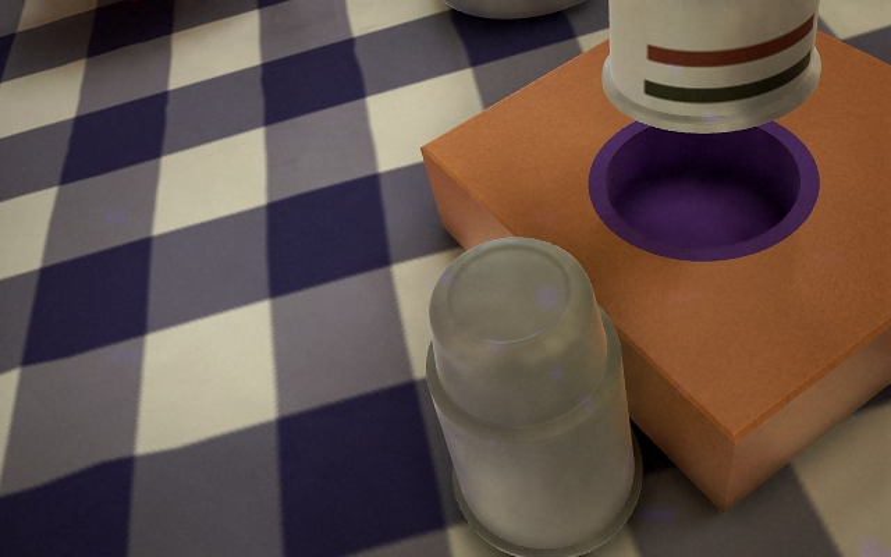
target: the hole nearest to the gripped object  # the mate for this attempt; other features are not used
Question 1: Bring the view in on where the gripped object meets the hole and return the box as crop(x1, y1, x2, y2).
crop(470, 0, 890, 420)
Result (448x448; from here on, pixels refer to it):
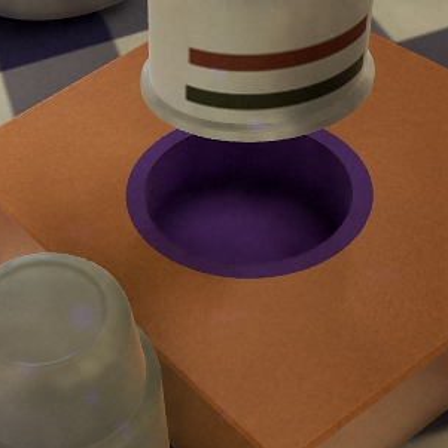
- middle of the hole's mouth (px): (245, 188)
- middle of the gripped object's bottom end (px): (252, 82)
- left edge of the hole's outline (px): (144, 186)
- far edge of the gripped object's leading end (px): (256, 27)
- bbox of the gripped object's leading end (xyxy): [140, 27, 372, 146]
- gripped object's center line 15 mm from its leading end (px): (256, 14)
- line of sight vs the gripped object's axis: 58 deg
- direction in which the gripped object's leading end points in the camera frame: [0.18, 0.71, 0.69]
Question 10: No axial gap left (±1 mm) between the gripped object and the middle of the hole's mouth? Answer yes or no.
no
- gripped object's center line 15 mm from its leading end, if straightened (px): (256, 18)
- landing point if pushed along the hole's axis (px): (245, 190)
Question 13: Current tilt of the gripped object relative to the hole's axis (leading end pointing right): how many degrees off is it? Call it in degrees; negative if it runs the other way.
1
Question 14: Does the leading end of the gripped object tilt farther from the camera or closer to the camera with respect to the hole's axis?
closer
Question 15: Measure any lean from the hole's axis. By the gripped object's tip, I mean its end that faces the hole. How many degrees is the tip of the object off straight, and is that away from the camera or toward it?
6°, toward the camera
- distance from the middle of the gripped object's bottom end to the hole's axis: 1 mm
